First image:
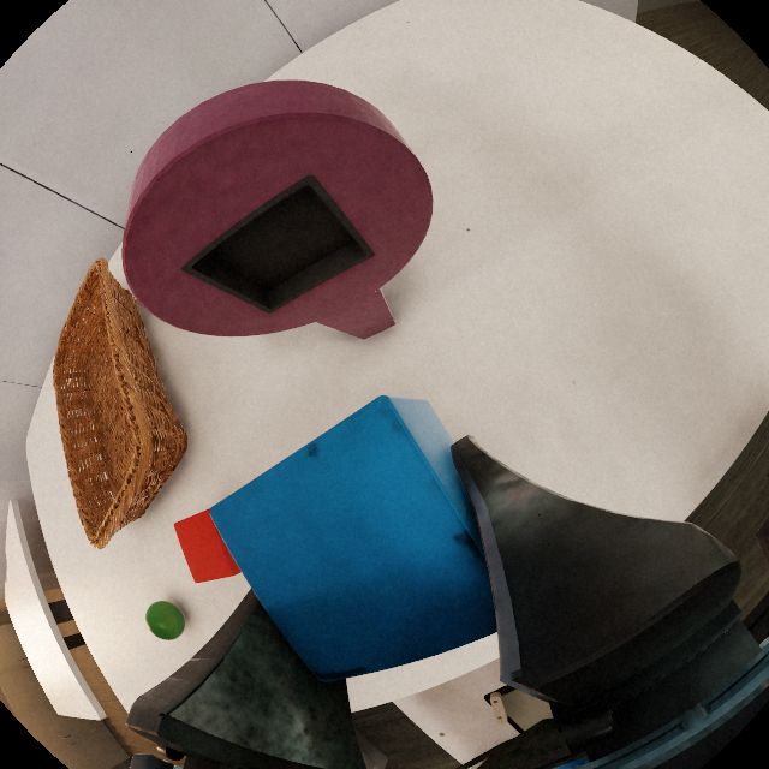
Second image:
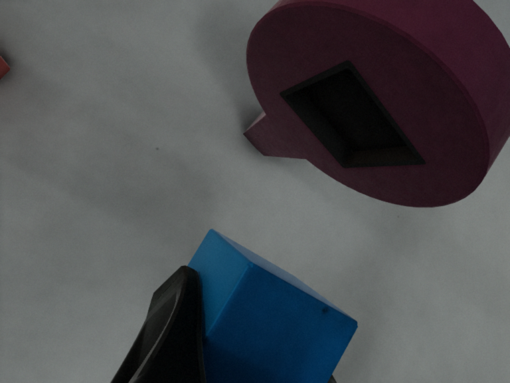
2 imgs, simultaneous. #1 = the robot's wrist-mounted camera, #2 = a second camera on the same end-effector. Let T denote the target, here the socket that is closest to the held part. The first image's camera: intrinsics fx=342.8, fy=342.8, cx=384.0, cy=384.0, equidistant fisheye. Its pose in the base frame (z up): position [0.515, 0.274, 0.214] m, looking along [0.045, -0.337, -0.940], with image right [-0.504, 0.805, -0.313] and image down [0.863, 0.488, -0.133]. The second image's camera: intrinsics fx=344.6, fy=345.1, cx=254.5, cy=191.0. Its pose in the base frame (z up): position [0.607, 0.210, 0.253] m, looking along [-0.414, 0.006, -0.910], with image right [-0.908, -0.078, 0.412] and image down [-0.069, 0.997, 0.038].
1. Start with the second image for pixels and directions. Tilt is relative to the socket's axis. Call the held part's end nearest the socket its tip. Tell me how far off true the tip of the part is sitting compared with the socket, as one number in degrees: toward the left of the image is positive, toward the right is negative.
7°
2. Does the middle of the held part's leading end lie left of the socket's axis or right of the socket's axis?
Right
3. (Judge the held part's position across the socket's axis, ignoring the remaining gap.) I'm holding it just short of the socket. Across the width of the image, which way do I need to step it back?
To the left.
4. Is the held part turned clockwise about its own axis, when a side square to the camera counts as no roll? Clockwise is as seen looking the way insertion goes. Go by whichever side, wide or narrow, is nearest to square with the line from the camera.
Yes
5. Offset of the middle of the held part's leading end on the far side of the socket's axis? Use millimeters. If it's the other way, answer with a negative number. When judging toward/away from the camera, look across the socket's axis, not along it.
-14.6
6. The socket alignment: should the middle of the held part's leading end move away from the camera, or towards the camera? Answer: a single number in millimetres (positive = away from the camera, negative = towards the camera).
14.6
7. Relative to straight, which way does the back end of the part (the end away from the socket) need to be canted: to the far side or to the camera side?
Camera side
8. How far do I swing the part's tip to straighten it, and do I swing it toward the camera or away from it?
10°, away from the camera
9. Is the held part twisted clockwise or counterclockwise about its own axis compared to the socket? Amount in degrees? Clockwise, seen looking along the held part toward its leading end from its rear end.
Clockwise, 1 degree
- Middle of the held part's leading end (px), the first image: [329, 448]
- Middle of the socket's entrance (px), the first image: [284, 257]
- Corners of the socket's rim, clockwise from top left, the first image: [190, 267], [308, 183], [367, 254], [270, 309]
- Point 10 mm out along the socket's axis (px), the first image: [289, 277]
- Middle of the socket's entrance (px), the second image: [345, 125]
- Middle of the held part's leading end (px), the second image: [278, 270]
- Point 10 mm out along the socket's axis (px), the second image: [334, 139]
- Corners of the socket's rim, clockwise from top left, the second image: [284, 96], [348, 67], [418, 159], [343, 164]
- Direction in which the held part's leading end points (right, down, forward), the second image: [0.52, -0.85, 0.10]
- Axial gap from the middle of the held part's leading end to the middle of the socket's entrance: 78.4 mm
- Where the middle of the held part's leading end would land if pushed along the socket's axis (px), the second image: [382, 129]
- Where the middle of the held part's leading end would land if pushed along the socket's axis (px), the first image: [268, 224]
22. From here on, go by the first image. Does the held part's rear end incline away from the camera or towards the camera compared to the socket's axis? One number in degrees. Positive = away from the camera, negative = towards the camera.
0
